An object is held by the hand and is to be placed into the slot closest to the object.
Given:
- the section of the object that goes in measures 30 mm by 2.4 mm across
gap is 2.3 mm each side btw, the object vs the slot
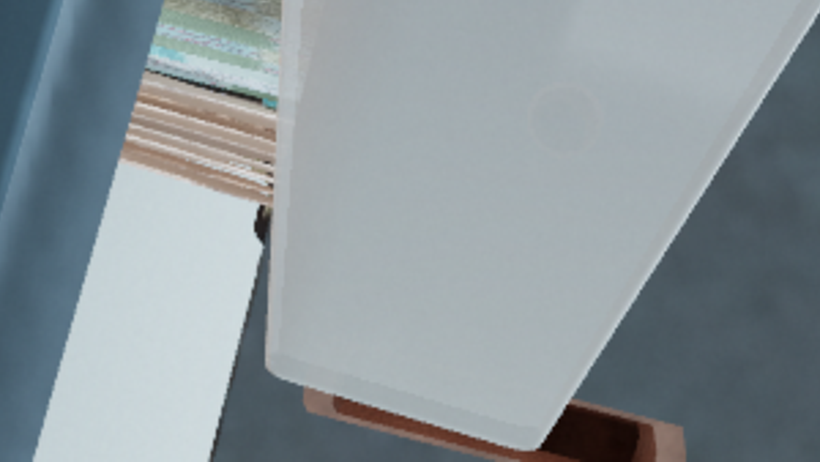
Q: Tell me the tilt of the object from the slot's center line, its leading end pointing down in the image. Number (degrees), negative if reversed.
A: 17

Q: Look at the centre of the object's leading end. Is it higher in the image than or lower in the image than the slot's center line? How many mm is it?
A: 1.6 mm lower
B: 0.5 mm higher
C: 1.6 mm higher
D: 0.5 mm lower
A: C

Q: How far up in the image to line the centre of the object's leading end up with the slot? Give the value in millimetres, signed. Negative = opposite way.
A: -1.6

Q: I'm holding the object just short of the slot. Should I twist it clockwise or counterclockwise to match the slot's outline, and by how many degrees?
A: Counterclockwise, 2 degrees.

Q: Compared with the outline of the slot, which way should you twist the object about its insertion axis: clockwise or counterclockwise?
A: Twist it counterclockwise.

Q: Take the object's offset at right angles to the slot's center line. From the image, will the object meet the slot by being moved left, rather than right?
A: No
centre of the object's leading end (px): (401, 405)
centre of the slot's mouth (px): (494, 419)
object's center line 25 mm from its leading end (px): (420, 344)
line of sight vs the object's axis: 14°
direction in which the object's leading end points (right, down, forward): [-0.05, 0.44, 0.89]

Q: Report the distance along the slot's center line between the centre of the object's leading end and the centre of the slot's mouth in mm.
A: Can't tell exactly from nearly end-on: probably 0 to 13 mm. A side view would settle it.
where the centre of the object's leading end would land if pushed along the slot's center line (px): (402, 403)
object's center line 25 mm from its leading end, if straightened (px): (395, 422)
